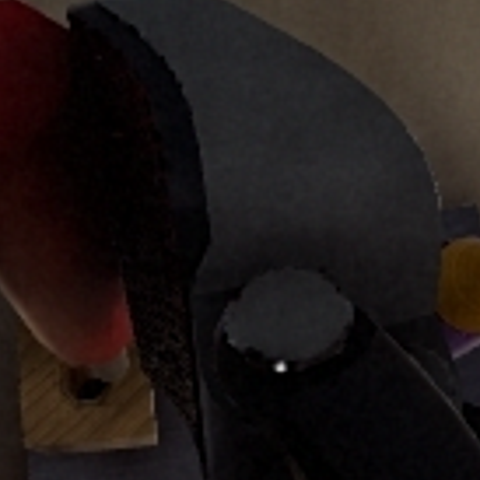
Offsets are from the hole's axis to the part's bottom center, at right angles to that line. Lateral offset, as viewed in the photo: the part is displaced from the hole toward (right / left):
Right
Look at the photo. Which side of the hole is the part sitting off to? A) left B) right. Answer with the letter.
B
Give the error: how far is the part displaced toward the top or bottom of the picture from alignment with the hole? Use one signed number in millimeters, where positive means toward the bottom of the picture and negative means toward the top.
-3.1 mm
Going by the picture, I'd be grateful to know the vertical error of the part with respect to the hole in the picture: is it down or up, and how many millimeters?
Up, 3.1 mm
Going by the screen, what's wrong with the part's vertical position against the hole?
It's high
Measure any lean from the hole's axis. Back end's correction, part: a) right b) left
a
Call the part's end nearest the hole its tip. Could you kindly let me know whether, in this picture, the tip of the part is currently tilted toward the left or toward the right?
The tip is tilted toward the right.
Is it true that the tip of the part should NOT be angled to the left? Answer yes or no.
no
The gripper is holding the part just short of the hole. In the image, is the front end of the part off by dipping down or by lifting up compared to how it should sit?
down
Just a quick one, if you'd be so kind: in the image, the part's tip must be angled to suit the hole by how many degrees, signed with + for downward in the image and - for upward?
-3°
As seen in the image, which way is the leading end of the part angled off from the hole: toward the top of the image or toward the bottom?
bottom
